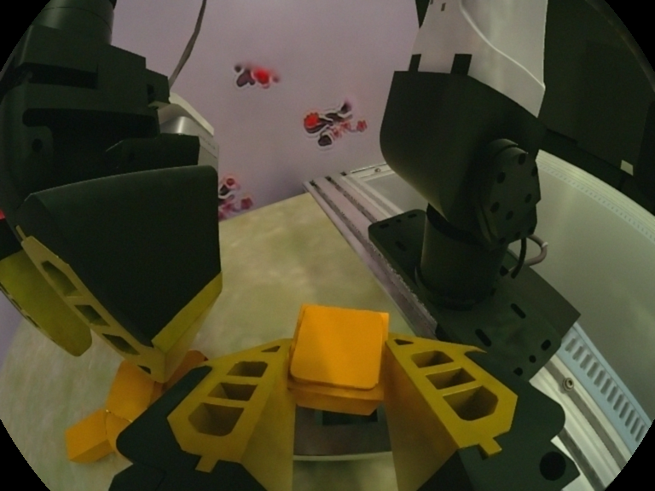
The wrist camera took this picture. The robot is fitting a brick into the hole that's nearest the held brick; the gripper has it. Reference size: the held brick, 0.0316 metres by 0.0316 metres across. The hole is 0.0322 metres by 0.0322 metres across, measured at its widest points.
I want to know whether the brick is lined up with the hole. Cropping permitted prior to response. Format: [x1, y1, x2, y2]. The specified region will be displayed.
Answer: [300, 290, 460, 450]
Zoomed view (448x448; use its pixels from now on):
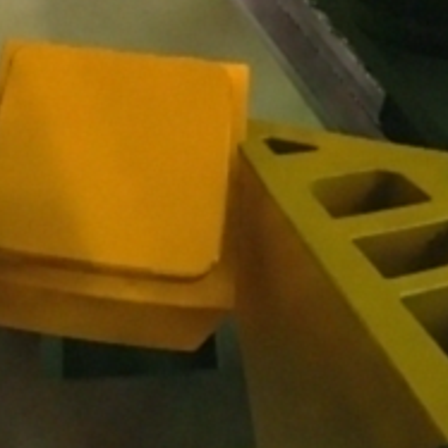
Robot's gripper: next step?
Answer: Tilt the brick's tail end 4° left and 8° farther from the camera, pivoting on its lower end. Turn it 10° counterclockwise, as seen from its tail end. Move the brick 1 mm right and 2 mm closer to the camera. Then push it straight in.
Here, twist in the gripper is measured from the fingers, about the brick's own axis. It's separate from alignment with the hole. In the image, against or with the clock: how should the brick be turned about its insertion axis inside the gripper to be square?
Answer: against the clock
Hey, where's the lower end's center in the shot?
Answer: (108, 249)
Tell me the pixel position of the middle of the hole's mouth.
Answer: (127, 295)
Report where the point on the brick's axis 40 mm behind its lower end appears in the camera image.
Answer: (108, 161)
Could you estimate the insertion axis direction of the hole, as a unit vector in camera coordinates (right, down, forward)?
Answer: [0.15, 0.77, 0.61]
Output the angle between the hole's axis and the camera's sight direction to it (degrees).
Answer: 18°
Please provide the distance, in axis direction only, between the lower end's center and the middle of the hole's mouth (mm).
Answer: 20 mm
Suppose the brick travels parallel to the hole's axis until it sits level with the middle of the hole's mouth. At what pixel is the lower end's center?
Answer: (121, 286)
